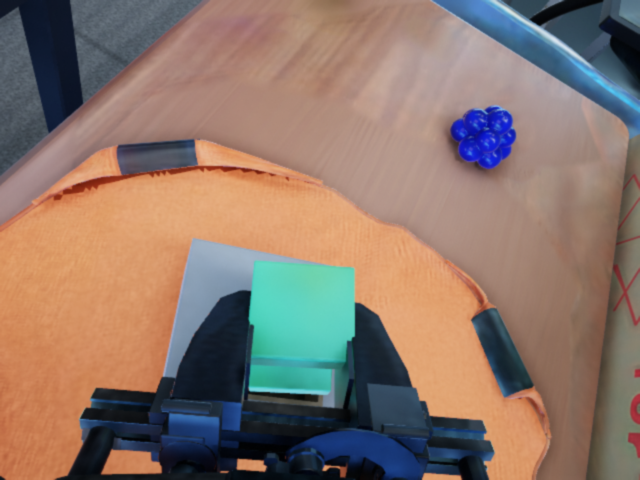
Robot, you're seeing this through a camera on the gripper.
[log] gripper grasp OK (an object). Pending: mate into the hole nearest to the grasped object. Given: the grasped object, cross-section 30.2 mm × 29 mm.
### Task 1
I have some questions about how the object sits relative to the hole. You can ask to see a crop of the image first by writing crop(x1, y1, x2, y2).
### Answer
crop(220, 260, 430, 470)
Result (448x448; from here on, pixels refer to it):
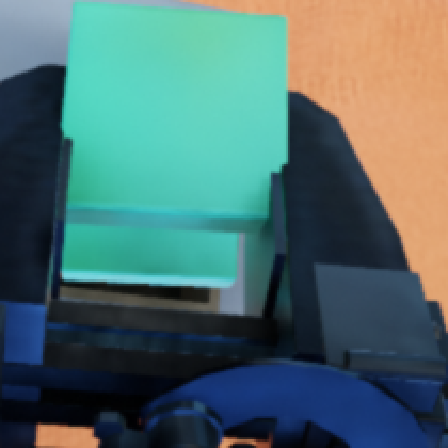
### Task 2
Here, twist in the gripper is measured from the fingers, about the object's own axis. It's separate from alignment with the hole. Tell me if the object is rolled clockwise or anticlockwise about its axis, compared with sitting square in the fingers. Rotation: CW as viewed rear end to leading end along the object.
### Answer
Anticlockwise
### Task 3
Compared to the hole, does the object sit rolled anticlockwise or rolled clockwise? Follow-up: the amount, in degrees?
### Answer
Anticlockwise, 2.0°
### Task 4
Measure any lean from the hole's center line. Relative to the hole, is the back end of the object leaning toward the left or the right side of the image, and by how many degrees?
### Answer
Toward the left side, 12.8 degrees
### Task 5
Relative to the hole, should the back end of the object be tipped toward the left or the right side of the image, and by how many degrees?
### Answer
Toward the right side, 12.8 degrees
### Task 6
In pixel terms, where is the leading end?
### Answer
x=151, y=203
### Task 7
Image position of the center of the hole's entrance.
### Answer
x=138, y=215
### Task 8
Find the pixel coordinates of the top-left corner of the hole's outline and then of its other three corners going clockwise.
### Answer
x=70, y=128, x=218, y=152, x=209, y=303, x=50, y=284
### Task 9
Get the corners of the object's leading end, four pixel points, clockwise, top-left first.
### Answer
x=76, y=123, x=233, y=133, x=229, y=288, x=61, y=280
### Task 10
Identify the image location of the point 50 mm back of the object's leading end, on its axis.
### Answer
x=171, y=126
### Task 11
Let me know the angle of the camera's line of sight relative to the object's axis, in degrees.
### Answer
12.8°
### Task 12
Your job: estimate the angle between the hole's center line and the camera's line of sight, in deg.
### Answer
19.4°
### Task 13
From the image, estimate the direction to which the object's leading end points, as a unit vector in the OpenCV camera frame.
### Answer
[-0.11, 0.43, 0.89]
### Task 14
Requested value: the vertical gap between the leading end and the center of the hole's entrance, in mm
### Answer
8.8 mm
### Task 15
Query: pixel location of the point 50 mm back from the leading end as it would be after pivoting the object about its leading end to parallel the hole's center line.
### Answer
x=247, y=129
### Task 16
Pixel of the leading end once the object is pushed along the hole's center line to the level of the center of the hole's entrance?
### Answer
x=138, y=213
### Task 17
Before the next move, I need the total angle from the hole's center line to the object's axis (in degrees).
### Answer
12.8°
